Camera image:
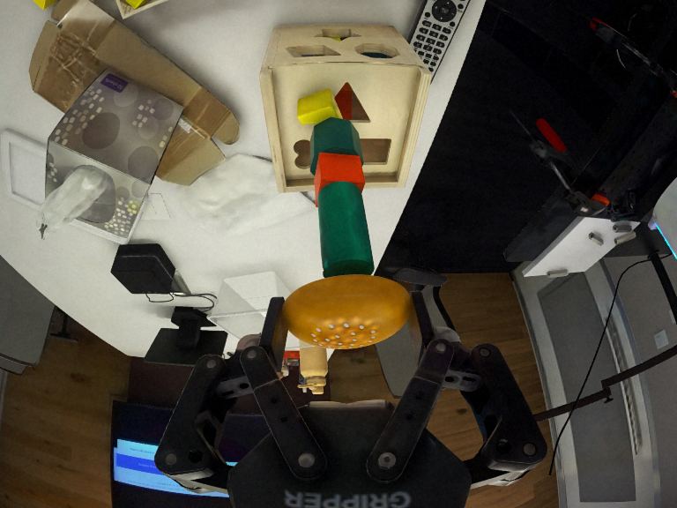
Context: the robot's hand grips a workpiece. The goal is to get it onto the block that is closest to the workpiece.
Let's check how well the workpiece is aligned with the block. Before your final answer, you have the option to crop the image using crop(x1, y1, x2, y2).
crop(270, 210, 440, 380)
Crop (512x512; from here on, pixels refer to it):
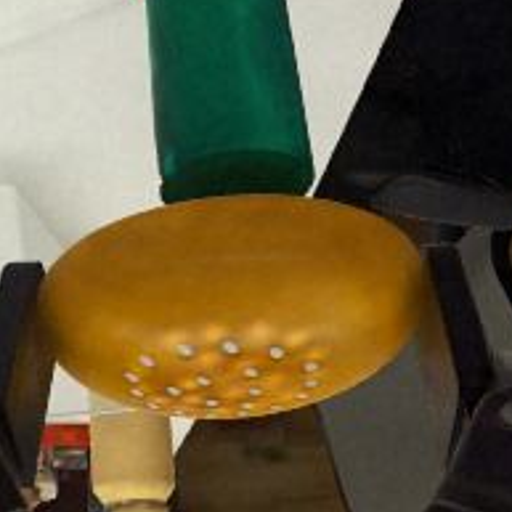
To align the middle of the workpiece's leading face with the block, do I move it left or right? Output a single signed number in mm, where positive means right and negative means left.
+3.6
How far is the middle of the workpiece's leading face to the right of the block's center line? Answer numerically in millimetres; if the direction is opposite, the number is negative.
-3.6
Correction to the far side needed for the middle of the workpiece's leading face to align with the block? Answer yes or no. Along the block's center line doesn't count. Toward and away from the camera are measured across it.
no
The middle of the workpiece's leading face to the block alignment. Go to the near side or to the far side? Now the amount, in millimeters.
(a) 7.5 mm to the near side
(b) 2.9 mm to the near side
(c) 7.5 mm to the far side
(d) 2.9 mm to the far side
b
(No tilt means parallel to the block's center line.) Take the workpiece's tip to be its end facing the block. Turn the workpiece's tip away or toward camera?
toward
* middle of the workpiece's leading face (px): (230, 294)
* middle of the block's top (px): (238, 190)
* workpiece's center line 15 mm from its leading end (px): (237, 368)
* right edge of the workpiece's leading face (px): (419, 272)
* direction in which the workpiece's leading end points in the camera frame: [-0.07, -0.80, 0.60]
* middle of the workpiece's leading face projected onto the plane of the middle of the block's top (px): (220, 199)
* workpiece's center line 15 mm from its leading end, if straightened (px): (238, 370)
